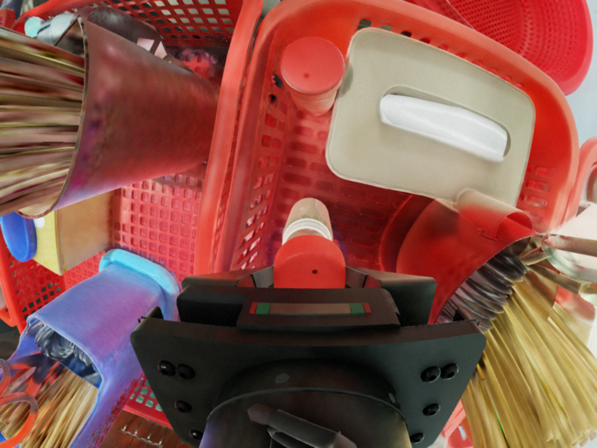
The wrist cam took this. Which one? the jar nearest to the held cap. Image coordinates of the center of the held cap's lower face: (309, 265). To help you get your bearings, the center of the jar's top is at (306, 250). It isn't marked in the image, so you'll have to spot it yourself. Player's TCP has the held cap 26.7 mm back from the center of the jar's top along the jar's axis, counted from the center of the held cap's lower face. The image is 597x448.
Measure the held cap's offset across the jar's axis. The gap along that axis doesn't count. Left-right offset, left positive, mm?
-3 mm

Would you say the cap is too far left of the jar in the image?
No

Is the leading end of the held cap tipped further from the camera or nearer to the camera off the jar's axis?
Nearer

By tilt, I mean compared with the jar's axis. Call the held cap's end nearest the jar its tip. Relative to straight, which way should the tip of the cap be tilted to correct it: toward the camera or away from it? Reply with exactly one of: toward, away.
away

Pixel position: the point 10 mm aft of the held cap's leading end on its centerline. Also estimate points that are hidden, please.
(309, 275)

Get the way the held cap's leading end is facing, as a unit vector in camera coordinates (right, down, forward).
[0.04, -0.46, 0.89]

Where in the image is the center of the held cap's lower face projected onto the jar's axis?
(305, 265)

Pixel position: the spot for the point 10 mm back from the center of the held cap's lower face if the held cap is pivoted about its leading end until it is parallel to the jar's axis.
(309, 272)

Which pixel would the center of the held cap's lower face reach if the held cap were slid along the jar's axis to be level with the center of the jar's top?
(310, 249)
